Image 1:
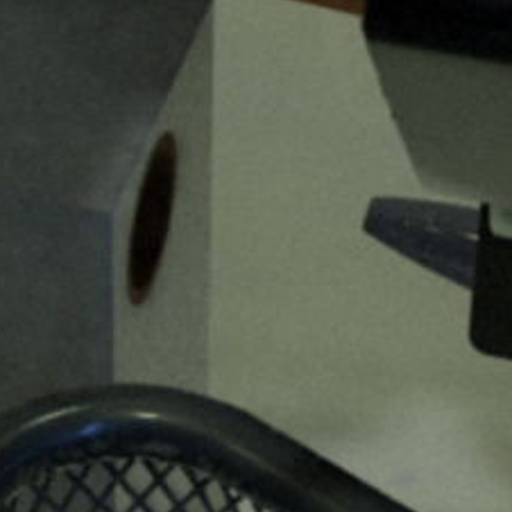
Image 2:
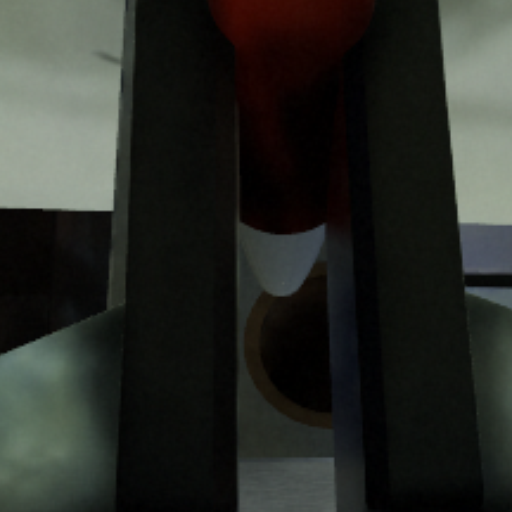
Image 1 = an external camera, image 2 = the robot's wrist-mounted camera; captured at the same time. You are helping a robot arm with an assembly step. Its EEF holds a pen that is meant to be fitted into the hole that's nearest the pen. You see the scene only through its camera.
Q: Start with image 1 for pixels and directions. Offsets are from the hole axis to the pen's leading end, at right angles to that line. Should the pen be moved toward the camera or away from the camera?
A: toward the camera
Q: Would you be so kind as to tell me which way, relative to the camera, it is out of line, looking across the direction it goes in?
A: Away from the camera
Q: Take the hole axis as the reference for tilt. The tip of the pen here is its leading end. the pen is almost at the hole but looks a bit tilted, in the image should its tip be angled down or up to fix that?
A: its tip should be angled down.
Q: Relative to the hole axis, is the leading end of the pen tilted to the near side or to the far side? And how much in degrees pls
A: Near side, 6°
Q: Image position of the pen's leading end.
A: (367, 213)
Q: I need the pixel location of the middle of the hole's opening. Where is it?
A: (152, 219)
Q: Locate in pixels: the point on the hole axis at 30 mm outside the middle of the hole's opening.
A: (405, 268)
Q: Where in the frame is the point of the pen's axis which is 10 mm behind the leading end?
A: (450, 239)
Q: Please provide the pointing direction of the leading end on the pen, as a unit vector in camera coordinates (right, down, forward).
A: [-0.95, -0.31, 0.11]
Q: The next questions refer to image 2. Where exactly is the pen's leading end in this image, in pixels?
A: (280, 278)
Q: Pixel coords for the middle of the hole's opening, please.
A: (331, 342)
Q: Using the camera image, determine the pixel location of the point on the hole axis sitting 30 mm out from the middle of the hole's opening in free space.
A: (349, 238)
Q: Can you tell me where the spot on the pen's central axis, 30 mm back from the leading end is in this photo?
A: (286, 68)
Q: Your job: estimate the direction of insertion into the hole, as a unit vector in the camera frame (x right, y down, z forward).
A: [-0.06, 0.38, 0.92]
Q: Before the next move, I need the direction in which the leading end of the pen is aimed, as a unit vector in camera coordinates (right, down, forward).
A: [-0.06, 0.52, 0.85]
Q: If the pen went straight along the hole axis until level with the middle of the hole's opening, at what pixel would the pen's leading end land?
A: (277, 355)
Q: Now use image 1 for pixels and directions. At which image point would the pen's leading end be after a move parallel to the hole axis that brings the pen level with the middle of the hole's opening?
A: (167, 175)
